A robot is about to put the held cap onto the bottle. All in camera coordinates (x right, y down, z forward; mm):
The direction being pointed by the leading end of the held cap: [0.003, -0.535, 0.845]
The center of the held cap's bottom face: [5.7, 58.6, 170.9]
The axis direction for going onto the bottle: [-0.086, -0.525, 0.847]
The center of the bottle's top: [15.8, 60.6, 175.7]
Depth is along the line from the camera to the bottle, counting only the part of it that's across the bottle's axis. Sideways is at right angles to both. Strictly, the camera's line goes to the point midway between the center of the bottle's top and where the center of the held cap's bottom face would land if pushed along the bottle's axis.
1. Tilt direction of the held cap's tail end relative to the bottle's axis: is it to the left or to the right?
left

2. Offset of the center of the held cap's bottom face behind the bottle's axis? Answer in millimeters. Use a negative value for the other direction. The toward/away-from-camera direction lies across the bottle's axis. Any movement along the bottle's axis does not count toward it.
-6

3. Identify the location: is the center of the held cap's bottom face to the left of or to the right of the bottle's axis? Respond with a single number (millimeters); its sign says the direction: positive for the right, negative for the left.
-10
